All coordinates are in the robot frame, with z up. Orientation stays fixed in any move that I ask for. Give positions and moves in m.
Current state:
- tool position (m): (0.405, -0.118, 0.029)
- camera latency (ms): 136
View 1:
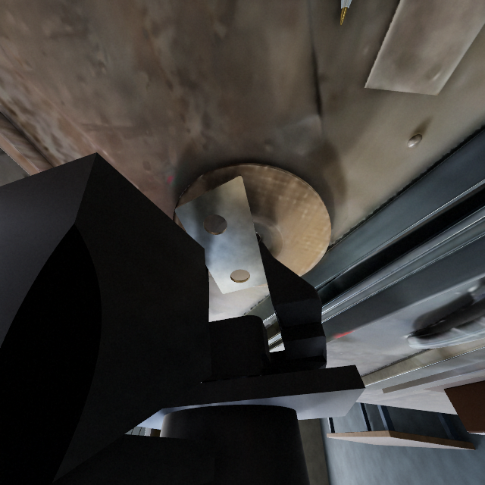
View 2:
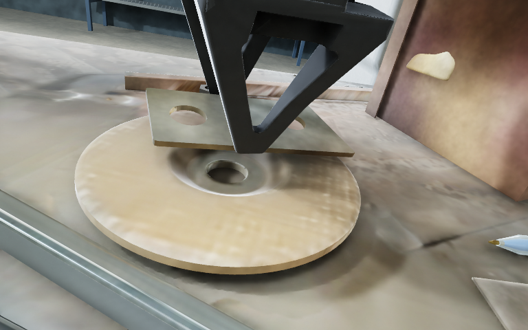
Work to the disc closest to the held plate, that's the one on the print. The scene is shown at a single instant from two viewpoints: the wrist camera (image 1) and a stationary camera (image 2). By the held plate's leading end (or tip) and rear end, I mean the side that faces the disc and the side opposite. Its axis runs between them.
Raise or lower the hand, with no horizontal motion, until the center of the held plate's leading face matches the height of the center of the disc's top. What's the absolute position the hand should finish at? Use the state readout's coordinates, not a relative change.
(0.405, -0.118, 0.013)
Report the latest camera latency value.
136 ms
